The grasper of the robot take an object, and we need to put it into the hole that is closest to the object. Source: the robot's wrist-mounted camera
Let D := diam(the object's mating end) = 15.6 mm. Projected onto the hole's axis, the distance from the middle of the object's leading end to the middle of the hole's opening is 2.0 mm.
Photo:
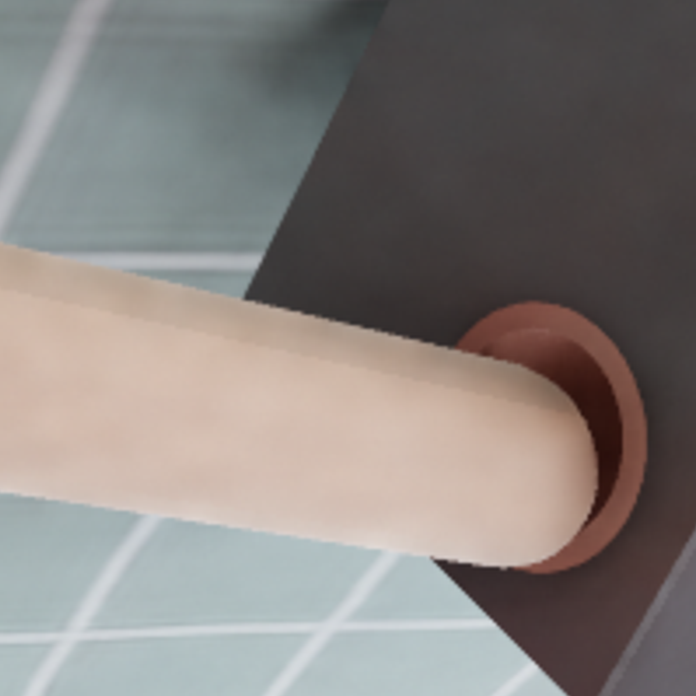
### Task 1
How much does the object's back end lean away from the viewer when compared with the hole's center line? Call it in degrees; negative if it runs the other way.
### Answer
-12

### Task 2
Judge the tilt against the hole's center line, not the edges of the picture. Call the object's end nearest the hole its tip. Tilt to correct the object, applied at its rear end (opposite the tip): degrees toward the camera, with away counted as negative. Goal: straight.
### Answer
-12°

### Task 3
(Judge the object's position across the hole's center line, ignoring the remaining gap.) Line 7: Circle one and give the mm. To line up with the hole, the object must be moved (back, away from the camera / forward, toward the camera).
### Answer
Back, away from the camera, 0.7 mm

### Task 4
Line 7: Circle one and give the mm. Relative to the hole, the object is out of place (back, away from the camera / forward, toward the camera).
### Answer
Forward, toward the camera, 0.7 mm

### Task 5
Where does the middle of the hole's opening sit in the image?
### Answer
(532, 435)

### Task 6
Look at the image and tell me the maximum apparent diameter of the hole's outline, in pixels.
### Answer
216 px

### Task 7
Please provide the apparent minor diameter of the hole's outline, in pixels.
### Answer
172 px

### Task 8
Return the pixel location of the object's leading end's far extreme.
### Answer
(434, 452)

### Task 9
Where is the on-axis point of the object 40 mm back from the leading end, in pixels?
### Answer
(189, 402)

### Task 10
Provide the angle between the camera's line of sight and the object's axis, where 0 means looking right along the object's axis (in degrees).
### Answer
31°
